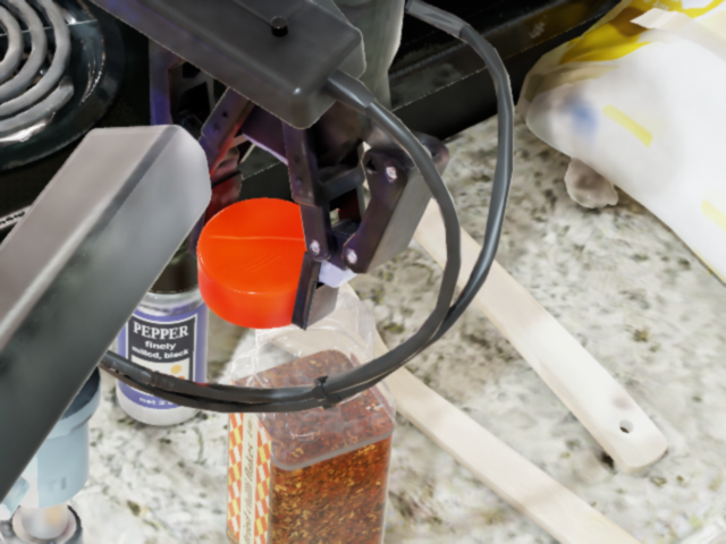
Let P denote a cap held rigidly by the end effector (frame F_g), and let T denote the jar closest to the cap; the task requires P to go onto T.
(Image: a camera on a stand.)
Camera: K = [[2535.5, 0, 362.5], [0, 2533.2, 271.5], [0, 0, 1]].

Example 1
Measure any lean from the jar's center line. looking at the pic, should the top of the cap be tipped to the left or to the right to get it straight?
right
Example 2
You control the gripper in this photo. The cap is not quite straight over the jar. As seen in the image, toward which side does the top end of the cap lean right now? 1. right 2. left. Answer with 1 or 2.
2
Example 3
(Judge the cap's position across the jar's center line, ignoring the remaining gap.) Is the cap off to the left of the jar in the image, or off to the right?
It's off to the left.
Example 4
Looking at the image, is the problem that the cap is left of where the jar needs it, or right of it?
It's left of it.
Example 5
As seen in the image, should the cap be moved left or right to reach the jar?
Right
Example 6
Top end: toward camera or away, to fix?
away
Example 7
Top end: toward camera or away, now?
toward
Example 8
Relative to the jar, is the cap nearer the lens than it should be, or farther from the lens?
Farther
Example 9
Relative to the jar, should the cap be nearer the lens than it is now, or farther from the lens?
Nearer
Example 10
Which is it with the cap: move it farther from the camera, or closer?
Move it closer to the camera, 20 mm.
